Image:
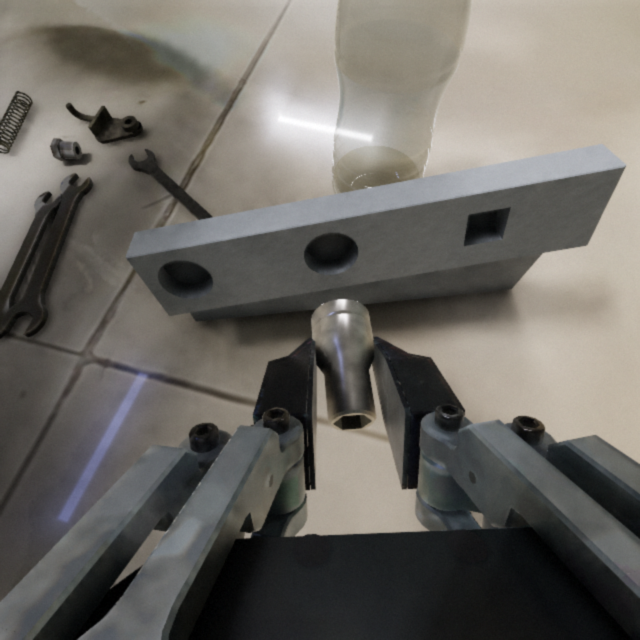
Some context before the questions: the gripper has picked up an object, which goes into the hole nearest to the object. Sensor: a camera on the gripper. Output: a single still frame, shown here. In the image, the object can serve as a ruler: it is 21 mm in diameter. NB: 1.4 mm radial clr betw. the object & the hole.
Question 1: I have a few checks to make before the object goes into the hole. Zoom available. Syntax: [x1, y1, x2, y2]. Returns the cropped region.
[190, 180, 510, 500]
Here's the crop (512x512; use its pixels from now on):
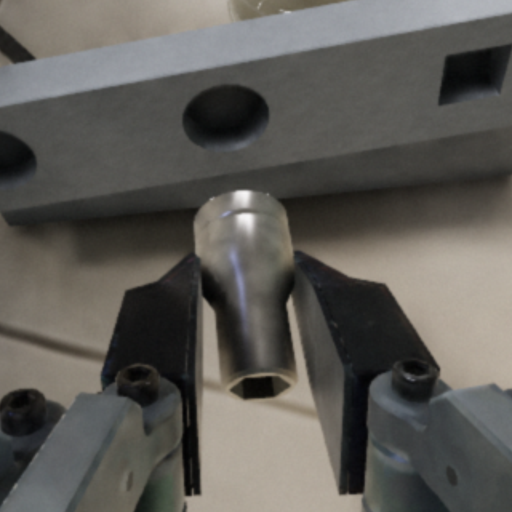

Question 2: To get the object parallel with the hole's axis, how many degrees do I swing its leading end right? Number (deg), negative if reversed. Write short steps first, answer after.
Leading end at [239, 214]
30 mm back along its center line: [253, 330]
If it were straight, that would be at [255, 328]
The difference has a component of 2.4 px left
At about 5.01 px/mm, that's 2.4 / 5.01 = 0.5 mm
Its tail end leans asin(0.5 / 30) = 1° that way, so its leading end points right
So: -1

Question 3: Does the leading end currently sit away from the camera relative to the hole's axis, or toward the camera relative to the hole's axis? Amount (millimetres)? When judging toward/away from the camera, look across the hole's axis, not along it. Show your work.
Leading end at [239, 214], hole at [225, 119]
Gap along the axis ≈ 37.0 mm
Pushed straight in, it lands at [224, 110]
Its miss has a component of 9.9 px toward the camera
Scale that way ≈ 2.83 px/mm
Offset = 9.9 / 2.83 = 3.5 mm
So: toward, 3.5 mm

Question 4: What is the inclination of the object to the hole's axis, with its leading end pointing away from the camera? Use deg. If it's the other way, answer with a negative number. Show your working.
Leading end at [239, 214]
30 mm back along its center line: [253, 330]
If it were straight, that would be at [255, 328]
The difference has a component of 2.0 px away from the camera
At about 2.47 px/mm, that's 2.0 / 2.47 = 0.8 mm
Its tail end leans asin(0.8 / 30) = 2° that way, so its leading end points toward the camera
So: -2
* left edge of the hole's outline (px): [182, 126]
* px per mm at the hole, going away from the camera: 2.8
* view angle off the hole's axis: 41°
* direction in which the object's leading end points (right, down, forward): [-0.06, -0.79, 0.61]
